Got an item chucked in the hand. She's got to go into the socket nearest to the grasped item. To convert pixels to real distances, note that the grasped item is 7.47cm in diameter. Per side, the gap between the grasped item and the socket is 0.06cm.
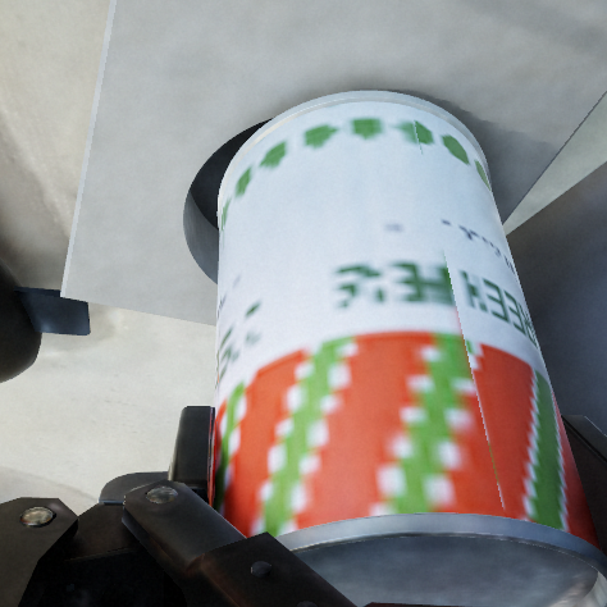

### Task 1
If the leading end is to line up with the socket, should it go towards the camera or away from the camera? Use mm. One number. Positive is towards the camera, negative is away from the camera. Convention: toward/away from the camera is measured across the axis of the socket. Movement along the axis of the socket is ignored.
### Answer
-6
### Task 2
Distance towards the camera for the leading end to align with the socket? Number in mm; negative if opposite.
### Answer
-6
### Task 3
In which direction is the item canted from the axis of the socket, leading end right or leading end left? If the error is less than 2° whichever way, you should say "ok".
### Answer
ok
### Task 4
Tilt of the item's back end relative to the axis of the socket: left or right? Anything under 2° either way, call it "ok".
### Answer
ok
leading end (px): (350, 210)
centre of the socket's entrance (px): (313, 224)
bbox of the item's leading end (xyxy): [218, 89, 489, 300]
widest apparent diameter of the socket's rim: 265 px
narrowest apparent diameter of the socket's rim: 198 px
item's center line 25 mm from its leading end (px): (358, 274)
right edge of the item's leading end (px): (489, 189)
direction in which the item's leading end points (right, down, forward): [0.01, -0.80, 0.60]
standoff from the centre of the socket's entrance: 3 mm
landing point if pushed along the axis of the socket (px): (349, 203)
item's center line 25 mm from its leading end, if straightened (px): (361, 274)
